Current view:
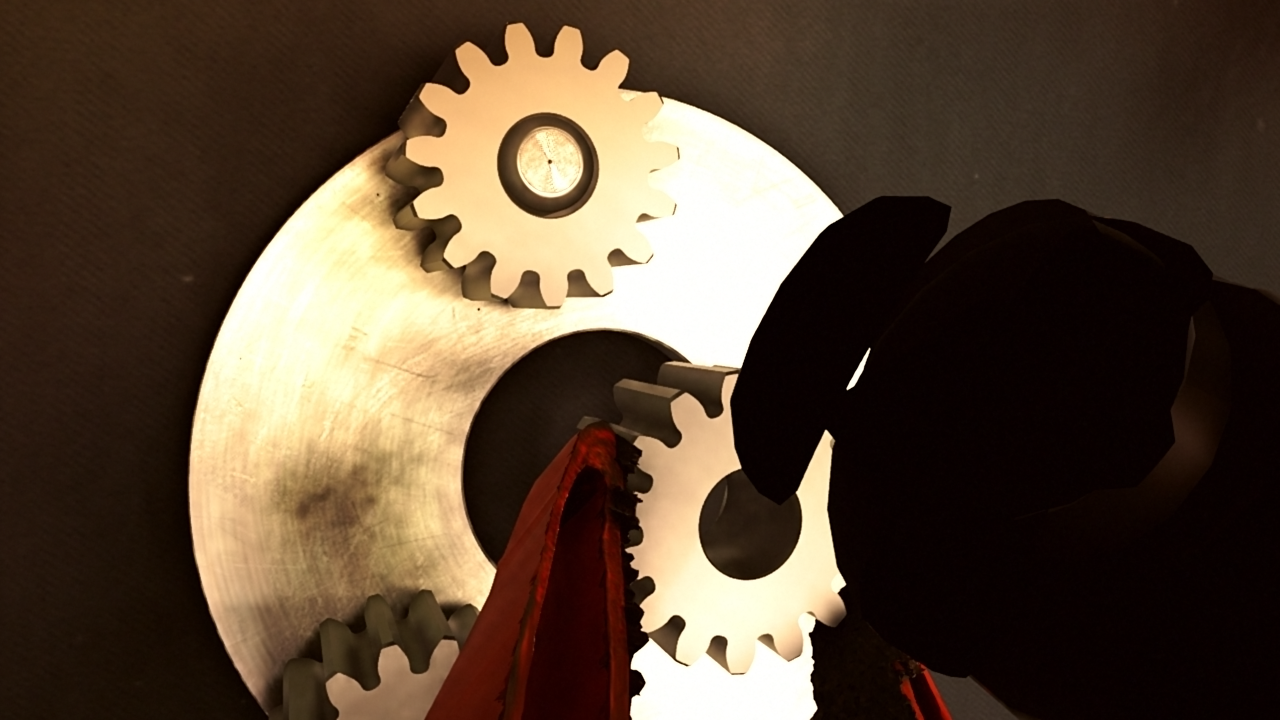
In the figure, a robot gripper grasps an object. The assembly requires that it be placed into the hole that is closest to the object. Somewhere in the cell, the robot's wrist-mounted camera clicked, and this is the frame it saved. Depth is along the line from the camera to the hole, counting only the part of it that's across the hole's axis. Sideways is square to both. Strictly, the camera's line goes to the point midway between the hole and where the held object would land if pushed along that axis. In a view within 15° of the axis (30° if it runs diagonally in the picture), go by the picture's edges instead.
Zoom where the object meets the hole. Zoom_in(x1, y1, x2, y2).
zoom_in(280, 130, 830, 680)
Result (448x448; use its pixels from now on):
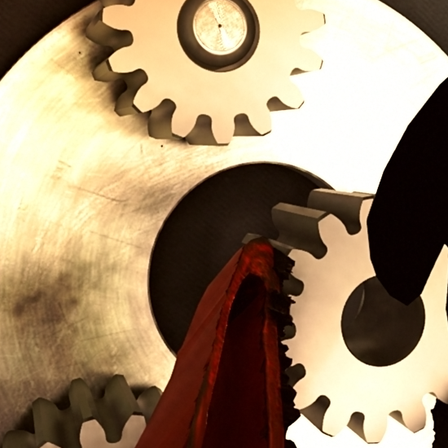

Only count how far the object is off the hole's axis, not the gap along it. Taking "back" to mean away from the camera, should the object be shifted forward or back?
forward

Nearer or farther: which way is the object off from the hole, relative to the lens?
Farther

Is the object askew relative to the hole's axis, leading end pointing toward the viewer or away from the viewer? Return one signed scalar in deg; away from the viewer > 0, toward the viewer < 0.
1.1

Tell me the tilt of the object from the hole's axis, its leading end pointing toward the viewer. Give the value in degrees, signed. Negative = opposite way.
-1.1
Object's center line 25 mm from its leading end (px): (383, 320)
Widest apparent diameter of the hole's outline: 230 px
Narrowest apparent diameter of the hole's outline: 212 px
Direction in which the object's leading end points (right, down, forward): [-0.33, -0.05, 0.94]
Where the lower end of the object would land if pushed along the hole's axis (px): (291, 276)
